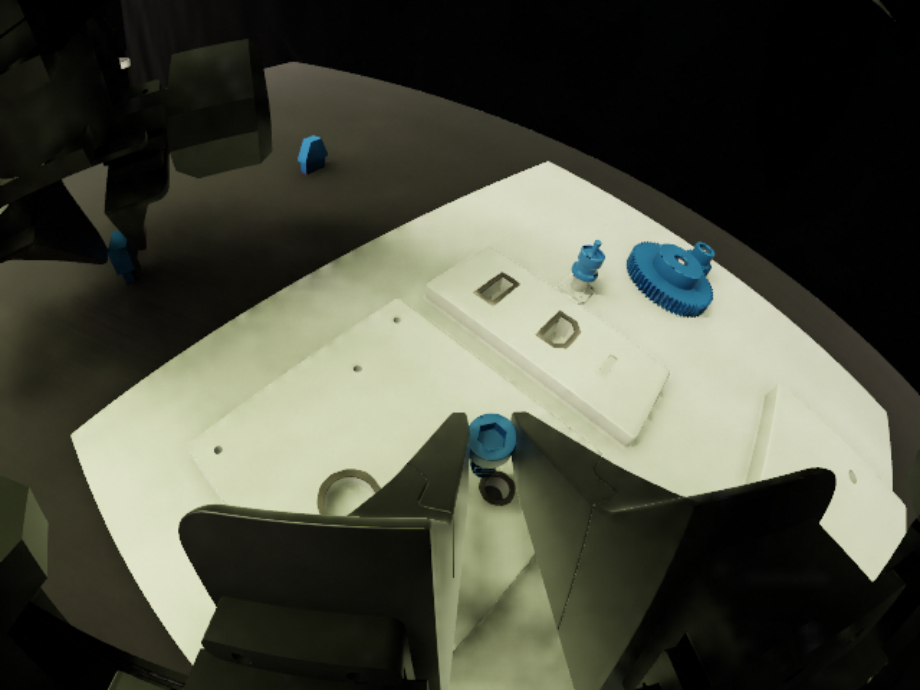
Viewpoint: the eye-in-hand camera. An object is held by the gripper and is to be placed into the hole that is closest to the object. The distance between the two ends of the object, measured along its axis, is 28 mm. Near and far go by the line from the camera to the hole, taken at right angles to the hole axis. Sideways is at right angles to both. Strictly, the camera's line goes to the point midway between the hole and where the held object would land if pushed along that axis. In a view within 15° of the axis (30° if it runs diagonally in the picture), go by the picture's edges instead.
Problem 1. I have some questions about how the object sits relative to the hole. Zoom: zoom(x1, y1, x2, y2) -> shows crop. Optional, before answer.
zoom(370, 390, 520, 540)
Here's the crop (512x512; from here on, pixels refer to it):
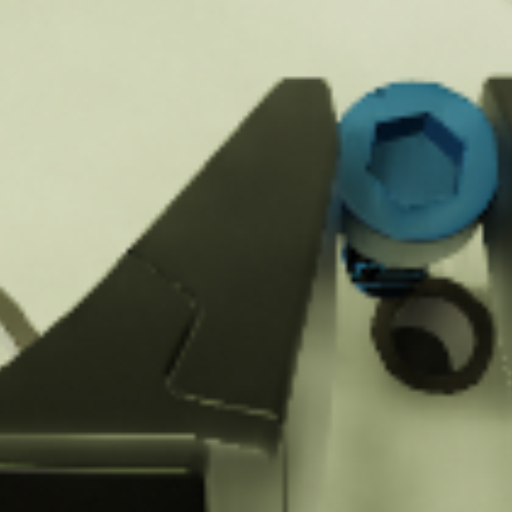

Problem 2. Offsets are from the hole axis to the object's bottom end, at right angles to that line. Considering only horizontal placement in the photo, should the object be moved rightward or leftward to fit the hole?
It should be moved rightward.

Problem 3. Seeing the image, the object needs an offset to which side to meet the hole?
The right

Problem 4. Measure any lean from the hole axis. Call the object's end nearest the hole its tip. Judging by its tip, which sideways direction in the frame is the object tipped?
Right

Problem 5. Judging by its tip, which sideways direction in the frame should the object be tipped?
Left

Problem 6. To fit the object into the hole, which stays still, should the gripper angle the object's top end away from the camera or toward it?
Angle the top end 10 degrees away from the camera.

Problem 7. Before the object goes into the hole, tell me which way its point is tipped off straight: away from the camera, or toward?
Away

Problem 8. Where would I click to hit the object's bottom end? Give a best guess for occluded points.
(385, 256)

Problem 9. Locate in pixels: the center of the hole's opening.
(433, 334)

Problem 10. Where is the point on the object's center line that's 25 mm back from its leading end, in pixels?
(412, 171)

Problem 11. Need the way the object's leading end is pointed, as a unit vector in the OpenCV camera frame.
[-0.03, 0.53, 0.85]

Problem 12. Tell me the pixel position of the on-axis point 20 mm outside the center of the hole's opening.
(488, 259)

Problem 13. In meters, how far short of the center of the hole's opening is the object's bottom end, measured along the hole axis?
0.0123 m

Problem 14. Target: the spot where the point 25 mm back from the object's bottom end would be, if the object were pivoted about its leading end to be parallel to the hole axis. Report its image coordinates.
(452, 133)

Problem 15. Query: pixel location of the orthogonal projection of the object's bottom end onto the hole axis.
(465, 290)

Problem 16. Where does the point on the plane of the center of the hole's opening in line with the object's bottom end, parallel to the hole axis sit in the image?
(360, 302)
